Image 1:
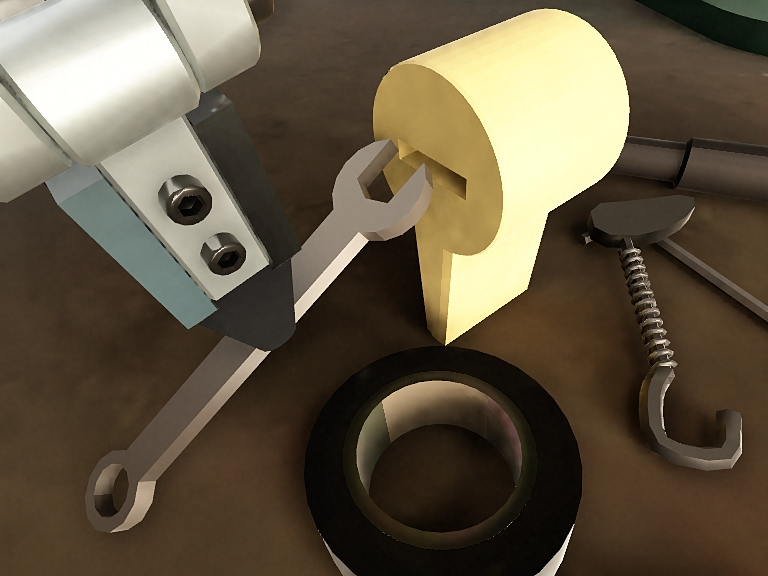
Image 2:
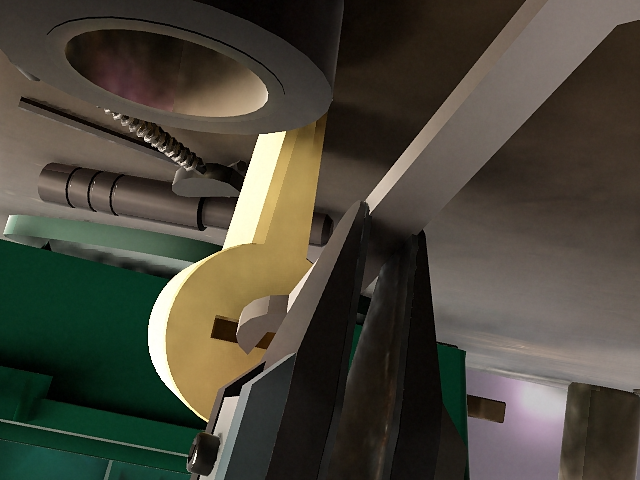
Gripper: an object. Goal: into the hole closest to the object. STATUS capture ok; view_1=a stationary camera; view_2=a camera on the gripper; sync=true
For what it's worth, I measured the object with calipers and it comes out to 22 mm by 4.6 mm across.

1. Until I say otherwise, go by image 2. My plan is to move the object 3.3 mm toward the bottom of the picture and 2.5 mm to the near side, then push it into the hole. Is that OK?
No. That move goes the wrong way. Tilt the object's tail end 29.7 deg toward the bottom of the picture and 2.6 deg to the near side, pivoting on its leading end. Roll it 5.7 deg counterclockwise, as seen from its tail end. Move the object 3.3 mm toward the top of the picture and 2.5 mm to the near side. Then slide it straight in.
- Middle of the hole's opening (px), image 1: (430, 168)
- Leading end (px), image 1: (411, 156)
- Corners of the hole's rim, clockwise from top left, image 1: (397, 138), (466, 179), (465, 200), (399, 158)
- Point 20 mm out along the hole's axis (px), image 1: (354, 206)
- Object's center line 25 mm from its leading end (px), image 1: (334, 243)
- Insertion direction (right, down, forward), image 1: [0.80, -0.48, 0.35]
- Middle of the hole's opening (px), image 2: (260, 336)
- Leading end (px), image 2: (272, 353)
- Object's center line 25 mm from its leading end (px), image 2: (320, 297)
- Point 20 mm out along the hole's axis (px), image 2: (288, 340)
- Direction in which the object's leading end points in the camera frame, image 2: [-0.44, 0.57, 0.69]
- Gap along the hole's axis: 3.0 mm
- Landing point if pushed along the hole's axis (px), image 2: (268, 352)
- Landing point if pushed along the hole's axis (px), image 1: (422, 150)
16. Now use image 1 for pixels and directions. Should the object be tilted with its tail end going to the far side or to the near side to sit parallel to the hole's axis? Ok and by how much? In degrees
20.4 deg to the near side
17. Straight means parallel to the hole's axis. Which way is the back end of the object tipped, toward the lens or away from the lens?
Away from the lens
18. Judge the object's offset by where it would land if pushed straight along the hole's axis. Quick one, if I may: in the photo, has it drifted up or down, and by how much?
Up, 4.1 mm
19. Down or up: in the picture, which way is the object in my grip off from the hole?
up
